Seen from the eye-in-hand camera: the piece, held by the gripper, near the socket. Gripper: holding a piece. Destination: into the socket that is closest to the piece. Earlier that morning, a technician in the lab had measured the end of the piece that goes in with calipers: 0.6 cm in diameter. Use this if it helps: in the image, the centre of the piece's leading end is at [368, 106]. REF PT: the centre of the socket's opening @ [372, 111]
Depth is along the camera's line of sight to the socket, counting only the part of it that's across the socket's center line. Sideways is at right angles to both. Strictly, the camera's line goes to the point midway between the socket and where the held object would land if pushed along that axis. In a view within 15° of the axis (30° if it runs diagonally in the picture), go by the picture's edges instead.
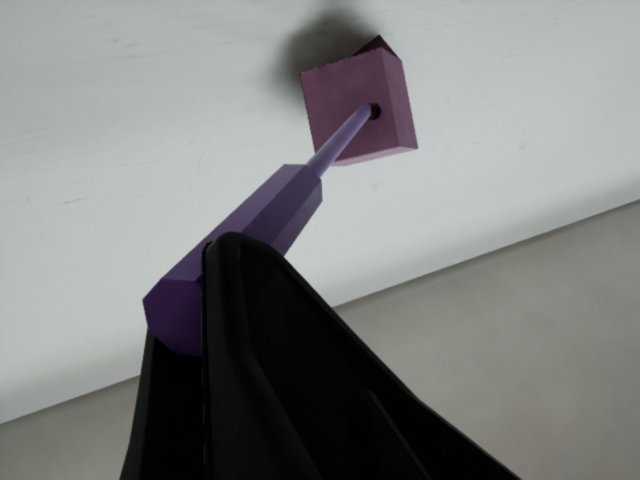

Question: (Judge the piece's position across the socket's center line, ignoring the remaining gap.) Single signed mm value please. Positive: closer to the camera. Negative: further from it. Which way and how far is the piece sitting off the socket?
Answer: -1
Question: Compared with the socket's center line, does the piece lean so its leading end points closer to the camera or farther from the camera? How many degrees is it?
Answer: Farther, 14 degrees
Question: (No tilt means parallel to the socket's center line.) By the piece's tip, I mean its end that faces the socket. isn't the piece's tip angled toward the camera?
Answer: no
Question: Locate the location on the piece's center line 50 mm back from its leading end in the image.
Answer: [348, 130]
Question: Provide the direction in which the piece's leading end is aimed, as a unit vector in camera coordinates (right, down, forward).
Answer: [0.24, -0.40, 0.89]
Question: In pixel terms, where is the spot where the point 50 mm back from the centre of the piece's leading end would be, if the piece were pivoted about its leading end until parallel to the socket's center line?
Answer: [328, 93]
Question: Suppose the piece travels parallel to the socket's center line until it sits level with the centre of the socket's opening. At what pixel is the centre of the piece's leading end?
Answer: [371, 107]
